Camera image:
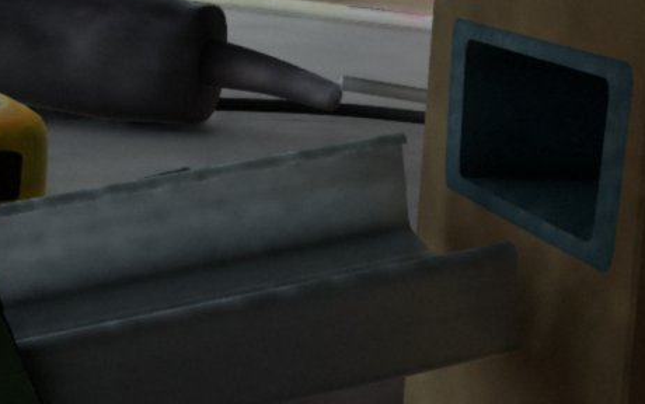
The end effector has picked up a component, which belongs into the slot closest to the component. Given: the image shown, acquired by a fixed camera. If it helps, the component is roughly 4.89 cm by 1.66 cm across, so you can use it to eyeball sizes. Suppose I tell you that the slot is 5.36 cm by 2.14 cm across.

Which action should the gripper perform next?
Tilt the component's tail end 12 degrees toward the top of the picture, pivoting on its leading end. Roll it 10 degrees counterclockwise, as seen from its tail end. Move the component 15 mm toward the top of the picture and 13 mm to the near side. Then slide it straight in.

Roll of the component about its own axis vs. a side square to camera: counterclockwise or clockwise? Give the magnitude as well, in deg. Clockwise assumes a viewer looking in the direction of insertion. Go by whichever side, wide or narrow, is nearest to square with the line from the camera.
Clockwise, 26 degrees

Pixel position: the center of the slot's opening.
(524, 132)

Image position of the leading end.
(456, 236)

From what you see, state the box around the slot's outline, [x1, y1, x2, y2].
[456, 37, 609, 247]

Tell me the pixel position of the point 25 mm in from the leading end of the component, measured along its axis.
(290, 269)

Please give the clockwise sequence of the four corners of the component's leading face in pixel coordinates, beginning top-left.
(399, 129), (517, 248), (522, 360), (406, 226)

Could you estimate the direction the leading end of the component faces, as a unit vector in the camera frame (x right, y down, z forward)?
[0.95, -0.16, 0.28]

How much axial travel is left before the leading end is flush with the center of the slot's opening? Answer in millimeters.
5 mm

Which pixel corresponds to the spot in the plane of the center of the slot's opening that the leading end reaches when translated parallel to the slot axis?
(489, 236)
